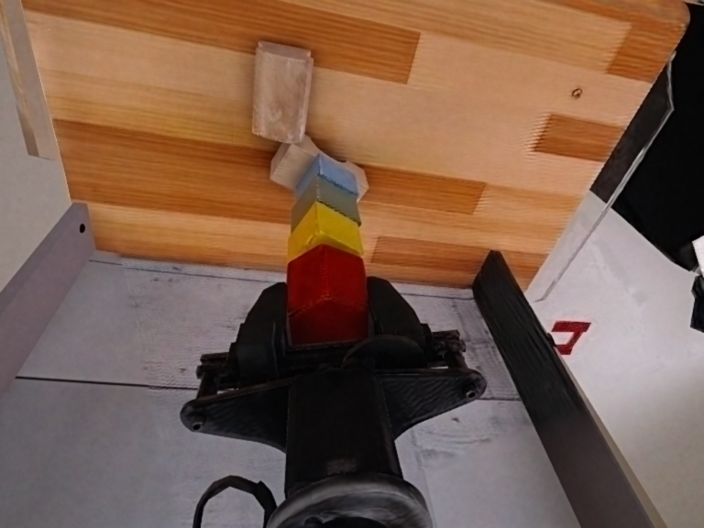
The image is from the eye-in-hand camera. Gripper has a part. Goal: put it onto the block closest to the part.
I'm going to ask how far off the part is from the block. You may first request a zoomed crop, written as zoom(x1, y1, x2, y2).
zoom(270, 220, 430, 380)
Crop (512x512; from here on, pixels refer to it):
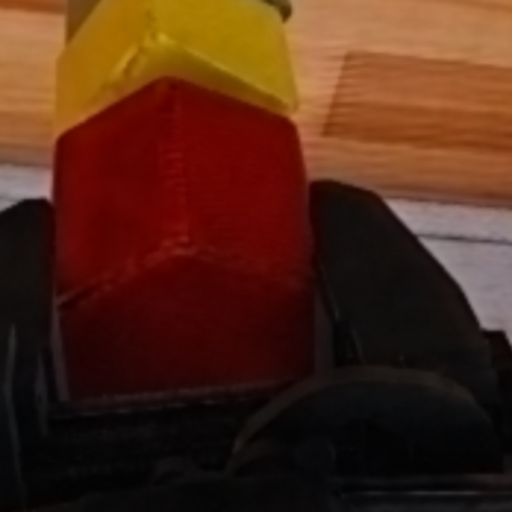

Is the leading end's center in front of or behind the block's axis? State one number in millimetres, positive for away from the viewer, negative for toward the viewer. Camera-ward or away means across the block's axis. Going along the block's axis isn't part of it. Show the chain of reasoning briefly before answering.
Leading end at (180, 184), block at (176, 136)
Gap along the axis ≈ 4.9 mm
Pushed straight on, it lands at (178, 164)
Its miss has a component of 28.4 px away from the viewer
Scale that way ≈ 4.84 px/mm
Offset = 28.4 / 4.84 = 5.9 mm
=> 5.9

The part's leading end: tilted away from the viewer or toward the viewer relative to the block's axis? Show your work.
If it were straight, the part would be seen about 40° from end-on
It's seen about 37° from end-on
Its back end leans 40 - 37 = 3° toward the viewer, so its leading end points away from the viewer
=> Away
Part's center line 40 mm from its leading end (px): (194, 361)
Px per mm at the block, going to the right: 6.3
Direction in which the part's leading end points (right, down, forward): [-0.09, -0.57, 0.82]
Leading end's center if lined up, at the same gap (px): (178, 155)
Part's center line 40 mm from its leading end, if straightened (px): (196, 374)
